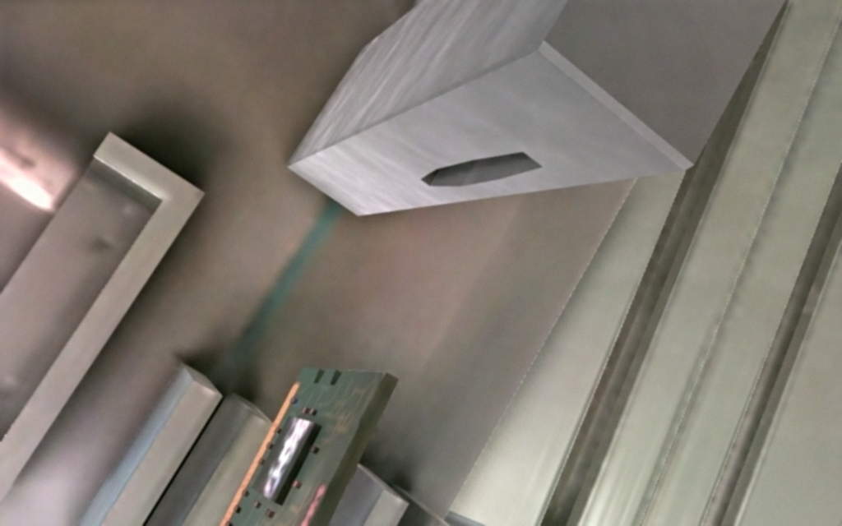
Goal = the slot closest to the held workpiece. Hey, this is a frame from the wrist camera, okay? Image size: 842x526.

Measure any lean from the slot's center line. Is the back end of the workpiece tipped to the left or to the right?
right

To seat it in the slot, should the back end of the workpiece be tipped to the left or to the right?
left

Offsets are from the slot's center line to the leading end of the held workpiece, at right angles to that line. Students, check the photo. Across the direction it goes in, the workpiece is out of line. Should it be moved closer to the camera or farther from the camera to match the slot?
Closer

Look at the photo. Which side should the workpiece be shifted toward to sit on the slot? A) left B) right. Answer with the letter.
B

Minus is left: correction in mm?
0.6 mm

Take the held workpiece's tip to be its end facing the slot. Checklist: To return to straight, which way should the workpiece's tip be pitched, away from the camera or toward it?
The tip should be pitched 6° toward the camera.
